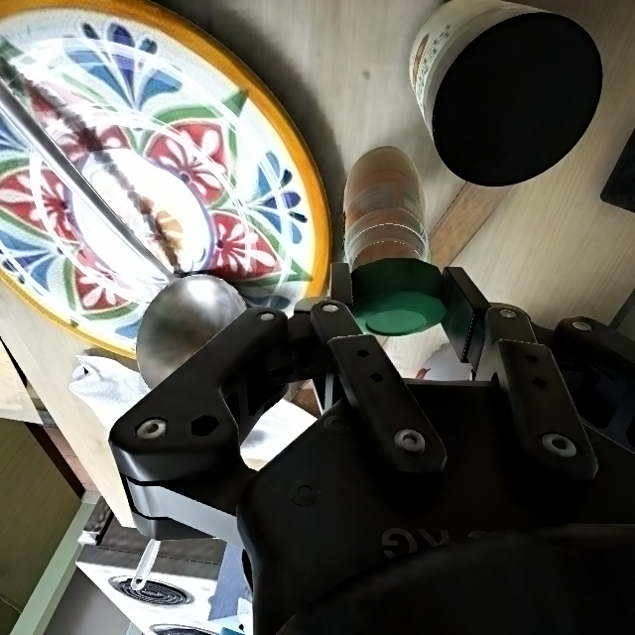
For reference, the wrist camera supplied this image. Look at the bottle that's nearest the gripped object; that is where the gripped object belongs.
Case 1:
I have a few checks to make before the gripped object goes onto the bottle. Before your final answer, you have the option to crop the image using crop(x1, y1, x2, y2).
crop(310, 230, 460, 380)
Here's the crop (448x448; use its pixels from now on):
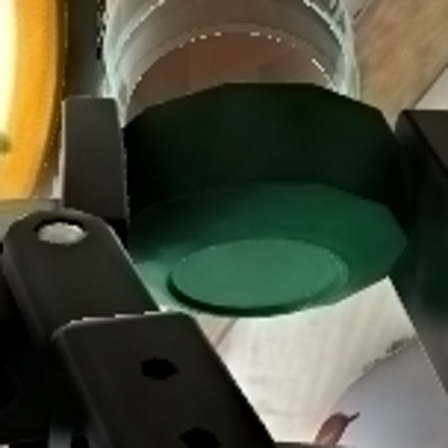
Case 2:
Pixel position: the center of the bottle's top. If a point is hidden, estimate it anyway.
(230, 130)
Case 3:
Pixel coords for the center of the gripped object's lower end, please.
(245, 165)
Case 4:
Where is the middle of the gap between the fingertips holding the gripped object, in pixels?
(246, 167)
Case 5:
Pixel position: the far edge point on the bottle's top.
(236, 225)
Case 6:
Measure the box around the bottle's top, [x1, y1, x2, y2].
[109, 20, 355, 225]
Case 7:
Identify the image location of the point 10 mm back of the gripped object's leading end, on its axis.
(250, 230)
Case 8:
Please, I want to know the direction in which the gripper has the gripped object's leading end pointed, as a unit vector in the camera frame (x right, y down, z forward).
[0.03, -0.90, 0.44]
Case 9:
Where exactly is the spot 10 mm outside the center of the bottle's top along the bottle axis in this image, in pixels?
(232, 171)
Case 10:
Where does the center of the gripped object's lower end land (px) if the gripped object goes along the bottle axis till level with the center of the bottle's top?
(243, 128)
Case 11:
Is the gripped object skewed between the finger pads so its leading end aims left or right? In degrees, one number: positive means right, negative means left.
-0.5
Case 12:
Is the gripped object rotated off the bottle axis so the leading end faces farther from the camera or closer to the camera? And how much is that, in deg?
23.8 deg closer
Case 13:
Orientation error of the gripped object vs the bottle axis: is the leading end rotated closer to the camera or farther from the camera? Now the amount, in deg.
23.8 deg closer
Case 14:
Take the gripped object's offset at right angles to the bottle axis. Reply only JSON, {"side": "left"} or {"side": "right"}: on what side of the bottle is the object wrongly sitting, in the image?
{"side": "right"}
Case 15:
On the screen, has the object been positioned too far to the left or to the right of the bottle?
It has been positioned too far to the right.
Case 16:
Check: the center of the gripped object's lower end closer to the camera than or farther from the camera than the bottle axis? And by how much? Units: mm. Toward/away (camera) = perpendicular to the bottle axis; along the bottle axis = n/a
0 mm
